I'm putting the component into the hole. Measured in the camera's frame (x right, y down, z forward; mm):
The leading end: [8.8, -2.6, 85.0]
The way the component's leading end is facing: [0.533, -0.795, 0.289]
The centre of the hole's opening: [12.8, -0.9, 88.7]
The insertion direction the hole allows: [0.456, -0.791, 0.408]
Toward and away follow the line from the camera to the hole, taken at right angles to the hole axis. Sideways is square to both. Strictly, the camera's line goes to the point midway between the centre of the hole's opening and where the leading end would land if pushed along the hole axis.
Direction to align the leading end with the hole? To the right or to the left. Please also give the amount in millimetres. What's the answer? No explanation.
3.9 mm right

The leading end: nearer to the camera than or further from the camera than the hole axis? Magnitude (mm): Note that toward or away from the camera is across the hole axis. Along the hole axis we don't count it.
3.6 mm nearer

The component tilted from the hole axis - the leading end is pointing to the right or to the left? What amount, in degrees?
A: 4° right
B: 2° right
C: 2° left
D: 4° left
A

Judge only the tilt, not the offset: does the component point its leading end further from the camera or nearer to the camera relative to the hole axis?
Nearer
